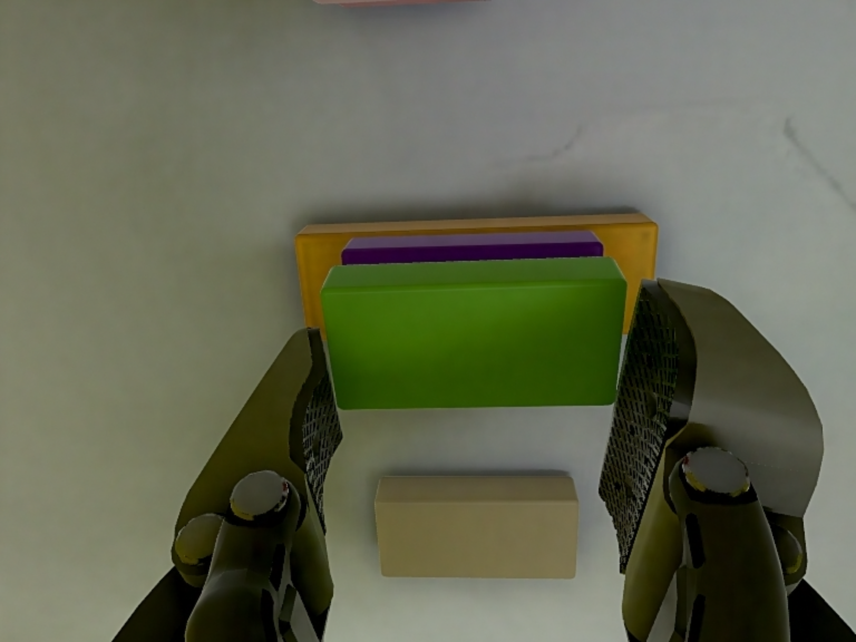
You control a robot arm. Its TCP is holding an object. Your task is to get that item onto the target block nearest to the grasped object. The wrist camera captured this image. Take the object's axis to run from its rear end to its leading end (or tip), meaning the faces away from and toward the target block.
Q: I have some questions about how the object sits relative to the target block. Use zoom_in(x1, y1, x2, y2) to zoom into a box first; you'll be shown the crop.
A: zoom_in(200, 40, 730, 570)
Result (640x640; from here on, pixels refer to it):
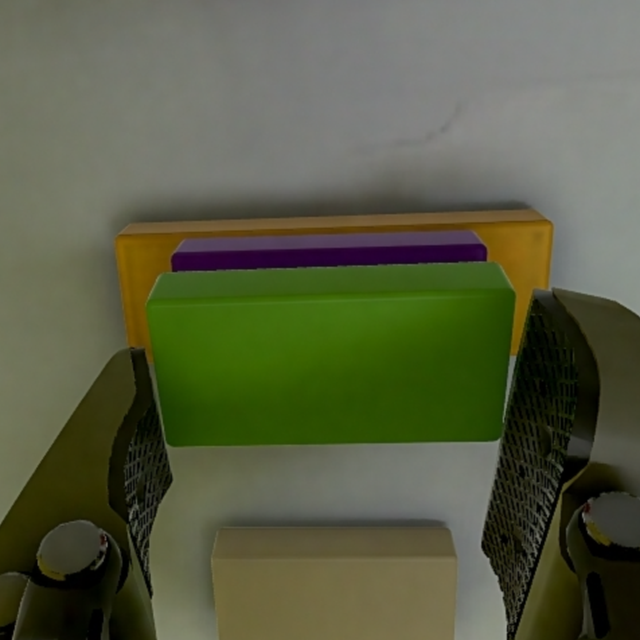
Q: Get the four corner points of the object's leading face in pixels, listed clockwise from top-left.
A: (157, 270), (500, 258), (487, 403), (176, 410)
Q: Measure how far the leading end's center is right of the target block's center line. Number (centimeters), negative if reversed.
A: 0.00
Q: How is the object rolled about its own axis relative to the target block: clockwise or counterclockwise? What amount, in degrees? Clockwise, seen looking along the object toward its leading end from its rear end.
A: 0°
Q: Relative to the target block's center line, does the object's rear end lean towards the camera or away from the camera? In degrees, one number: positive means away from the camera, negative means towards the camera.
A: 7
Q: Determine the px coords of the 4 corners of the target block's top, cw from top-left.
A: (167, 252), (491, 243), (481, 391), (181, 395)
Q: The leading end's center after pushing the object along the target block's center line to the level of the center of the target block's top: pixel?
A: (328, 324)
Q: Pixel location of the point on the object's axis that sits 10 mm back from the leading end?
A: (329, 367)
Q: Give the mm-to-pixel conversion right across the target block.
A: 5.2
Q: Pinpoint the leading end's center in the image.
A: (328, 339)
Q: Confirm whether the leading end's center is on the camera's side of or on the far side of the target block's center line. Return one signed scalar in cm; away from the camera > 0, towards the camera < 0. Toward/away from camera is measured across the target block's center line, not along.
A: 0.02
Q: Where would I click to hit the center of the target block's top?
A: (328, 323)
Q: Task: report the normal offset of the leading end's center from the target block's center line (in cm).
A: 0.02 cm
